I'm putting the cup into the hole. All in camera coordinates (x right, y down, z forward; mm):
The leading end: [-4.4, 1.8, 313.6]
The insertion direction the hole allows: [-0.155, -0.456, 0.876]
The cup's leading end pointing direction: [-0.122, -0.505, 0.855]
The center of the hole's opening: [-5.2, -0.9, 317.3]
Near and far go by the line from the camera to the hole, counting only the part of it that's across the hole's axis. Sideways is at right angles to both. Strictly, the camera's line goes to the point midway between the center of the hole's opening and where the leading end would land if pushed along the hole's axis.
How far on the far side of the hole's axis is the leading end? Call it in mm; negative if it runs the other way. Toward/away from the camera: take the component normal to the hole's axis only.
+1

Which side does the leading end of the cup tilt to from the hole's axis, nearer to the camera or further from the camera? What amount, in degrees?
Nearer, 2°

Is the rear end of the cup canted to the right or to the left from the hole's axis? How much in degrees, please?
Left, 3°
